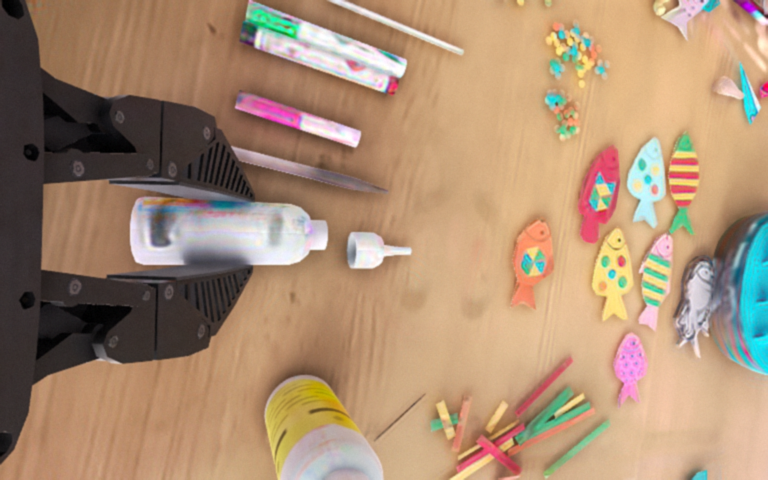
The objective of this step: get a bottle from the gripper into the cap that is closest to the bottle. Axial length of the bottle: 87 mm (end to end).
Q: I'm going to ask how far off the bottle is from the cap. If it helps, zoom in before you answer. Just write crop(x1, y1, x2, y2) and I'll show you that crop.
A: crop(210, 140, 380, 310)
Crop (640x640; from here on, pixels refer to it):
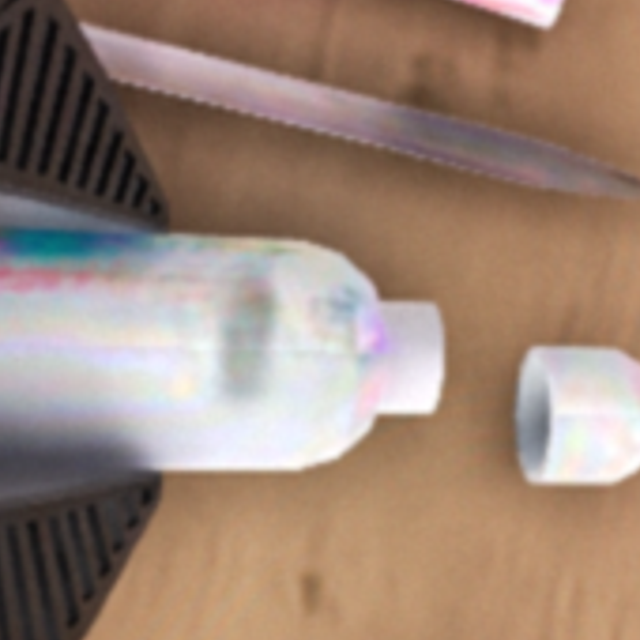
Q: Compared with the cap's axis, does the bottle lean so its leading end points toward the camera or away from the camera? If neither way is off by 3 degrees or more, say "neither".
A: neither
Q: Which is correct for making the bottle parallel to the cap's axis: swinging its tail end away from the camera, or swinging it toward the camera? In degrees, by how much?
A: 0 degrees
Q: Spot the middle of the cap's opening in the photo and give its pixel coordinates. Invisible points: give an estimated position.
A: (533,414)
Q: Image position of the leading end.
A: (430,358)
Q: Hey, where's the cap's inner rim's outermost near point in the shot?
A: (551,416)
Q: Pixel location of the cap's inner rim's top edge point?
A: (535,356)
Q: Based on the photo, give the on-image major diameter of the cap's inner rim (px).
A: 116 px
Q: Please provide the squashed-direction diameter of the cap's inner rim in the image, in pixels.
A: 33 px
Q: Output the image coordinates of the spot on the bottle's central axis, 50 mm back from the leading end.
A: (47,348)
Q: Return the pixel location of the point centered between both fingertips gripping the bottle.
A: (63,349)
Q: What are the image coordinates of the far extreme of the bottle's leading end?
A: (417,359)
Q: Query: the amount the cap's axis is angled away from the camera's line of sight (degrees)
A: 73 degrees
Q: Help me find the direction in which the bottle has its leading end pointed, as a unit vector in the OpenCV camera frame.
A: [0.93, 0.02, 0.37]
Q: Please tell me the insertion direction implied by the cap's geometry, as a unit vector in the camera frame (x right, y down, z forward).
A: [0.93, 0.02, 0.36]
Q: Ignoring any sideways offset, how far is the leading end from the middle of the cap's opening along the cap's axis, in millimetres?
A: 15.9 mm
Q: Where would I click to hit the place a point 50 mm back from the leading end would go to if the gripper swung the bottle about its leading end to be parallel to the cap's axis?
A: (47,347)
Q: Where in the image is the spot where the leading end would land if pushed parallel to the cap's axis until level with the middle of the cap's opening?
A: (539,361)
